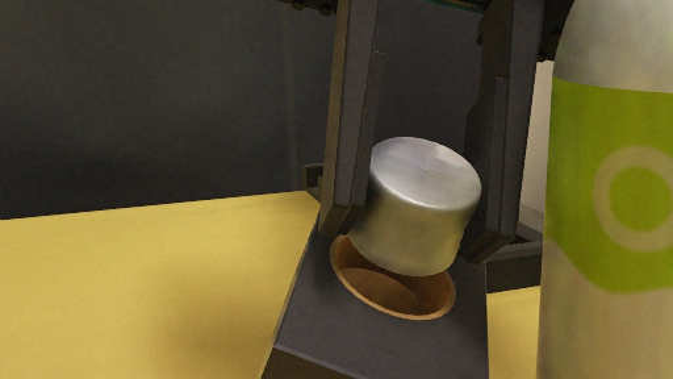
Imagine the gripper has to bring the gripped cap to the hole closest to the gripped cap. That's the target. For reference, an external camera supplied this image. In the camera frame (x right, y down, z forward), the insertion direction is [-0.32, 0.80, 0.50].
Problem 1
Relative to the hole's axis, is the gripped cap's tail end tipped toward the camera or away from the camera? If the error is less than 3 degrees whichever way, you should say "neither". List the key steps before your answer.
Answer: Leading end at (400, 239)
20 mm back along its center line: (422, 177)
If it were straight, that would be at (430, 175)
The difference has a component of 4.2 px toward the camera
At about 1.85 px/mm, that's 4.2 / 1.85 = 2.3 mm
Its tail end leans asin(2.3 / 20) = 7° that way, so its leading end points away from the camera
Answer: toward
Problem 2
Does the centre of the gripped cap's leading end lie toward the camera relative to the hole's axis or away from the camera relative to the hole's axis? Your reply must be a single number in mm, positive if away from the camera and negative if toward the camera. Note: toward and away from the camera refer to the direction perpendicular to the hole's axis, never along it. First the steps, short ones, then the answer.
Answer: Leading end at (400, 239), hole at (393, 271)
Gap along the axis ≈ 11.1 mm
Pushed straight in, it lands at (384, 271)
Its miss has a component of 4.3 px toward the camera
Scale that way ≈ 2.14 px/mm
Offset = 4.3 / 2.14 = 2.0 mm
Answer: -2.0
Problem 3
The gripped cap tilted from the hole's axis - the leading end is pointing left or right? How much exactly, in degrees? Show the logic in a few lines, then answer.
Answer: Leading end at (400, 239)
20 mm back along its center line: (422, 177)
If it were straight, that would be at (430, 175)
The difference has a component of 6.4 px left
At about 4.18 px/mm, that's 6.4 / 4.18 = 1.5 mm
Its tail end leans asin(1.5 / 20) = 4° that way, so its leading end points right
Answer: right, 4 degrees
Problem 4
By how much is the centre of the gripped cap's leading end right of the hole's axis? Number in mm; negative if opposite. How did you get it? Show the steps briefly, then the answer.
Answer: Leading end at (400, 239), hole at (393, 271)
Gap along the axis ≈ 11.1 mm
Pushed straight in, it lands at (384, 271)
Its miss has a component of 7.5 px left
Scale that way ≈ 3.82 px/mm
Offset = 7.5 / 3.82 = 2.0 mm
Answer: -2.0
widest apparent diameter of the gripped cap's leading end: 114 px
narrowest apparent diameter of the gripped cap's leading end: 69 px
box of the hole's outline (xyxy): [335, 232, 450, 315]
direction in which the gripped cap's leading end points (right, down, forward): [-0.22, 0.78, 0.58]
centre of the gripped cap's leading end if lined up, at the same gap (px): (409, 238)
